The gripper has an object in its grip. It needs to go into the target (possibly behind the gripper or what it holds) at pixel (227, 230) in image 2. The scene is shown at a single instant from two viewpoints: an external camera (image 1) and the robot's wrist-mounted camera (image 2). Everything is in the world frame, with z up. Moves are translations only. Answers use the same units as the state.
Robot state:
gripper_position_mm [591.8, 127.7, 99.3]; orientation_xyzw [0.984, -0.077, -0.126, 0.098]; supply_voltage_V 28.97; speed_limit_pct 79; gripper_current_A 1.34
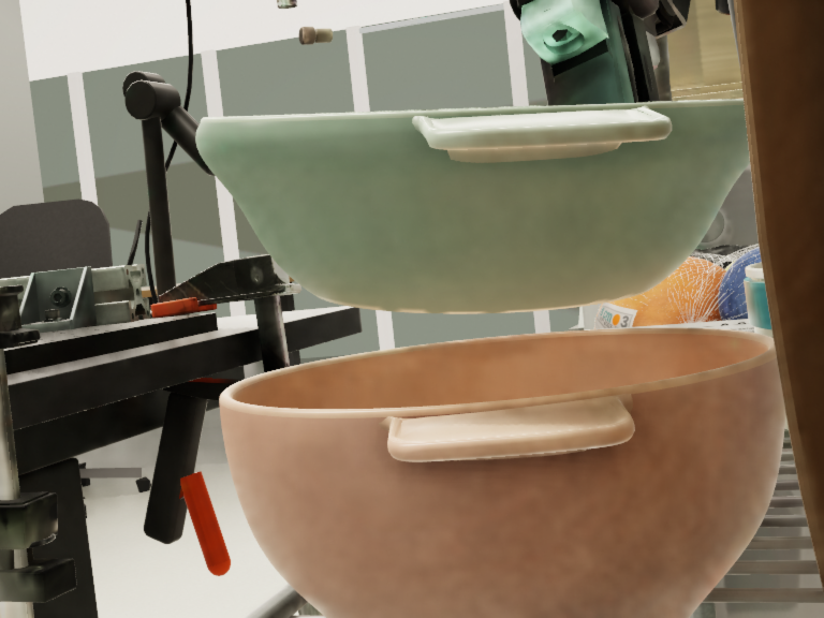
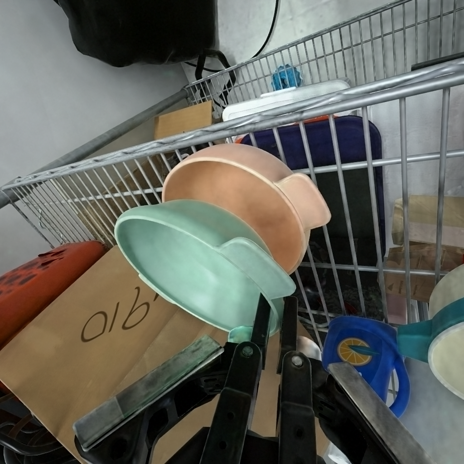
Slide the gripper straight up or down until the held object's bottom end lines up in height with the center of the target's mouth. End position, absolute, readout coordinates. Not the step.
[591.8, 127.7, 81.9]
